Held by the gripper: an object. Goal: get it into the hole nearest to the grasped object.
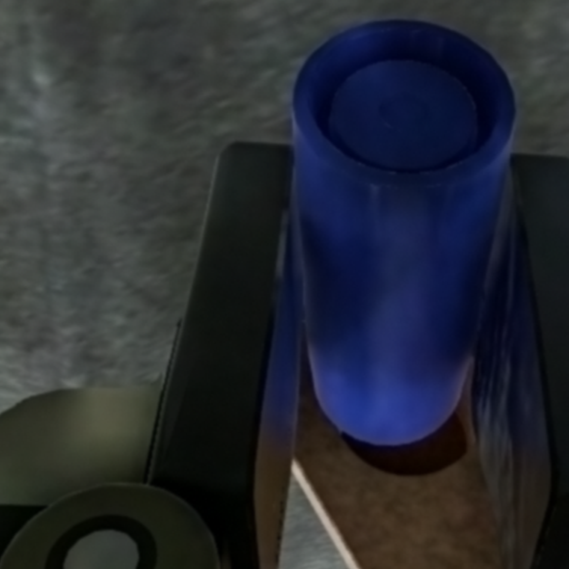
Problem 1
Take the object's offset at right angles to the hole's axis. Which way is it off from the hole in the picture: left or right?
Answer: Left
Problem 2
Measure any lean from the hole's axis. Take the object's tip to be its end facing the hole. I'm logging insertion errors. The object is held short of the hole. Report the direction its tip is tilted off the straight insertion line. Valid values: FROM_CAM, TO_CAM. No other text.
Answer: TO_CAM
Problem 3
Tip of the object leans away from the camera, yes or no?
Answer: No
